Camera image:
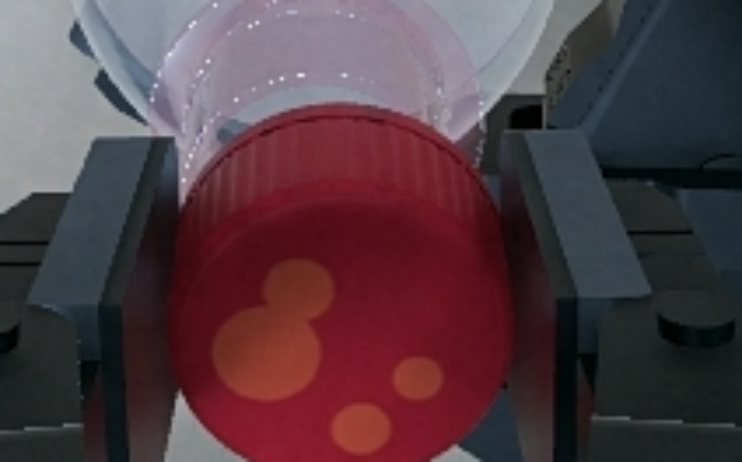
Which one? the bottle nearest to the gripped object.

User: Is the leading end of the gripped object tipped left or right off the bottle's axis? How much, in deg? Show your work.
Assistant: Leading end at [338, 250]
10 mm back along its center line: [341, 308]
If it were straight, that would be at [342, 307]
The difference has a component of 2.0 px left
At about 11.82 px/mm, that's 2.0 / 11.82 = 0.2 mm
Its tail end leans asin(0.2 / 10) = 1° that way, so its leading end points right
So: 1° right
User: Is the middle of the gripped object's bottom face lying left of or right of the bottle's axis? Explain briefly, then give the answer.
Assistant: Leading end at [338, 250], bottle at [317, 198]
Gap along the axis ≈ 1.9 mm
Pushed straight on, it lands at [338, 240]
Its miss has a component of 18.6 px right
Scale that way ≈ 11.07 px/mm
Offset = 18.6 / 11.07 = 1.7 mm
So: right
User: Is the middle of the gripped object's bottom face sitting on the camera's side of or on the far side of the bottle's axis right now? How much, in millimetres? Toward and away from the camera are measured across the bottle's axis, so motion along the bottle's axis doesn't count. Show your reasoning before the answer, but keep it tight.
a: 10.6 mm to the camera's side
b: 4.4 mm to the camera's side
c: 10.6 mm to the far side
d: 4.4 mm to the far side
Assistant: Leading end at [338, 250], bottle at [317, 198]
Gap along the axis ≈ 1.9 mm
Pushed straight on, it lands at [338, 240]
Its miss has a component of 43.4 px away from the camera
Scale that way ≈ 9.89 px/mm
Offset = 43.4 / 9.89 = 4.4 mm
So: d
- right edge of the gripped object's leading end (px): [502, 241]
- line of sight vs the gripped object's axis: 29°
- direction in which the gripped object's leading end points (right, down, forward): [0.00, -0.34, 0.94]
